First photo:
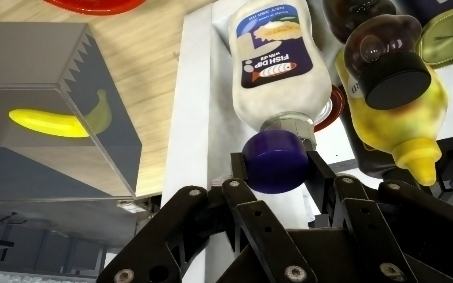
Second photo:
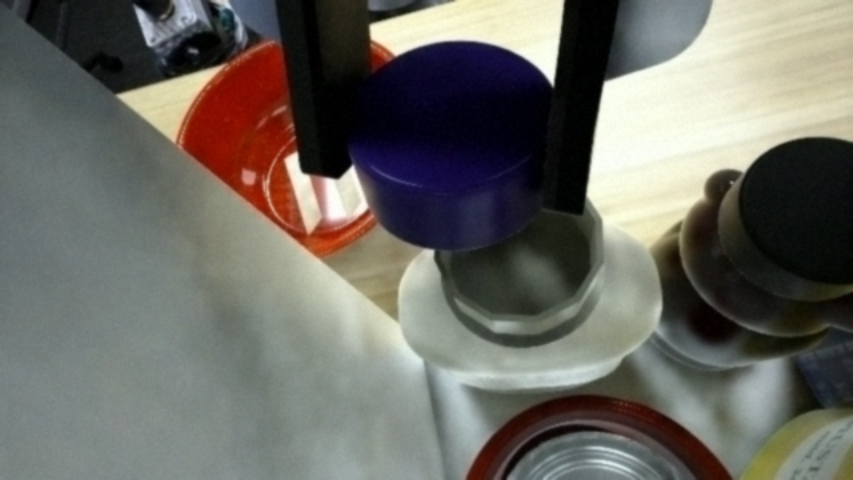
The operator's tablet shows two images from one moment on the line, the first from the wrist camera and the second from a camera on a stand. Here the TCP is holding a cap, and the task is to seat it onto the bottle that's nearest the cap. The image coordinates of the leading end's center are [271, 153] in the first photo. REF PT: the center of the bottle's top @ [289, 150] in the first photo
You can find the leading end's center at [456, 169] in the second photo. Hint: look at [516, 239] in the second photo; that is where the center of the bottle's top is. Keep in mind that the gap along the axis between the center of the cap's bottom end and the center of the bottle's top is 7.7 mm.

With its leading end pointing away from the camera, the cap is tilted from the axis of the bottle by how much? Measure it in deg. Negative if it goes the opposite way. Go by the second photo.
-12

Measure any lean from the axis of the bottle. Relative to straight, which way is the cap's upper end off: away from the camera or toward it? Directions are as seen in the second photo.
Its upper end is off away from the camera.

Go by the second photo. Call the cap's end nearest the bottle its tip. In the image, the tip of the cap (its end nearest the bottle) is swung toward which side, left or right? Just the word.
left

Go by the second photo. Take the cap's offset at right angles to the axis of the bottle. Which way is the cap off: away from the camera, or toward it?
away

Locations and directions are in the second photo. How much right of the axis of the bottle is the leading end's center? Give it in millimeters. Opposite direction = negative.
-9.2

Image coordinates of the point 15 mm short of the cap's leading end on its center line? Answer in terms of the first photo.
[275, 171]

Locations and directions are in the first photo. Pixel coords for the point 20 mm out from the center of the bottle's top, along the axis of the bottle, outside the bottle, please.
[294, 177]

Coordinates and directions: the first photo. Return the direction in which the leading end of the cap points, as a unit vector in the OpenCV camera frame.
[-0.03, -0.68, 0.73]

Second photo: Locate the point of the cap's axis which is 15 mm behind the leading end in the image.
[449, 117]

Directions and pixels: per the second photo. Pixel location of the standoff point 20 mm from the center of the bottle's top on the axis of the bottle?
[512, 201]

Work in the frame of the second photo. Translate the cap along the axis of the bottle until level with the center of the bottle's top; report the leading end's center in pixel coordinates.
[461, 185]

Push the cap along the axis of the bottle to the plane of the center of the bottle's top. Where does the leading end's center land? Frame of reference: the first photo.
[270, 143]
